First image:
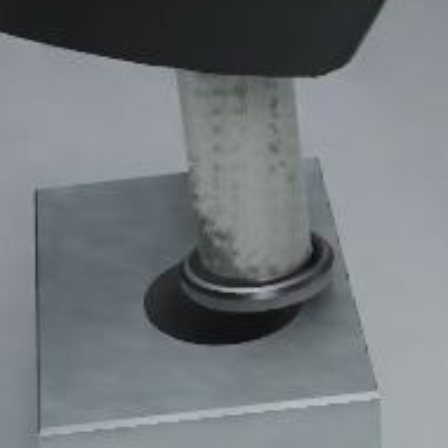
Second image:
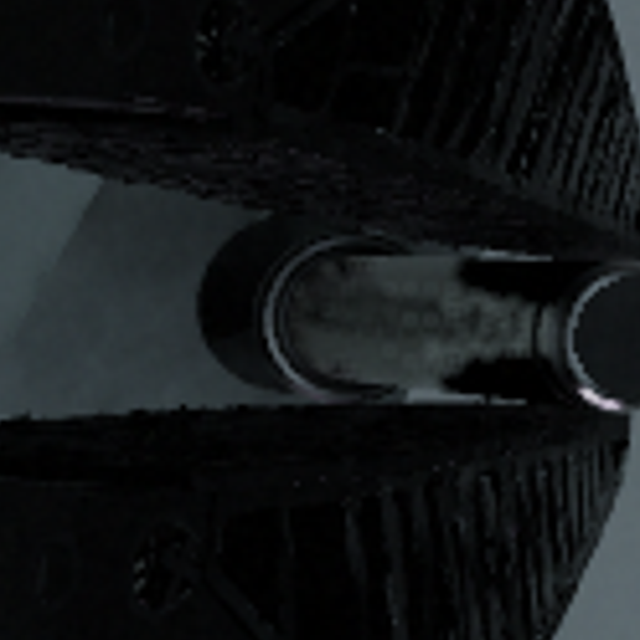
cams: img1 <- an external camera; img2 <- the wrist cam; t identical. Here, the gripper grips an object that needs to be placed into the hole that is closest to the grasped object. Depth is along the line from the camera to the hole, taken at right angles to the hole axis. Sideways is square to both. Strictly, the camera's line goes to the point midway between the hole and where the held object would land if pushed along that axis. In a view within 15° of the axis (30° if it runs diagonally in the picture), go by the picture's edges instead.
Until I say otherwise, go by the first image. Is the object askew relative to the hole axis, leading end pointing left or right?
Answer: right
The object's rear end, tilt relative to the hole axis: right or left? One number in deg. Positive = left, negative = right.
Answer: 1.9
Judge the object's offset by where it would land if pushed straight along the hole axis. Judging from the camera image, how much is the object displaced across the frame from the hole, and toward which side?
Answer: 3 mm toward the right
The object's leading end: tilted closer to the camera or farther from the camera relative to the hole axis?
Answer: closer
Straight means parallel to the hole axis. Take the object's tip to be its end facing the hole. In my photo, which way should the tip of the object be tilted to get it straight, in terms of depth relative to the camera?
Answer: Away from the camera
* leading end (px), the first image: (258, 276)
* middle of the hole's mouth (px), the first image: (224, 297)
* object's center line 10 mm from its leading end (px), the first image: (247, 183)
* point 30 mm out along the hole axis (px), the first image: (199, 19)
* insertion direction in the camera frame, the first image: [0.11, 0.80, 0.59]
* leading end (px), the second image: (344, 317)
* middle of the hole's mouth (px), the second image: (297, 302)
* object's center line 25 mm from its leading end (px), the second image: (454, 325)
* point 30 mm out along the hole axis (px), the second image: (418, 352)
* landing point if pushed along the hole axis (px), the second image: (337, 314)
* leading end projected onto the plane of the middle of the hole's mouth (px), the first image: (259, 291)
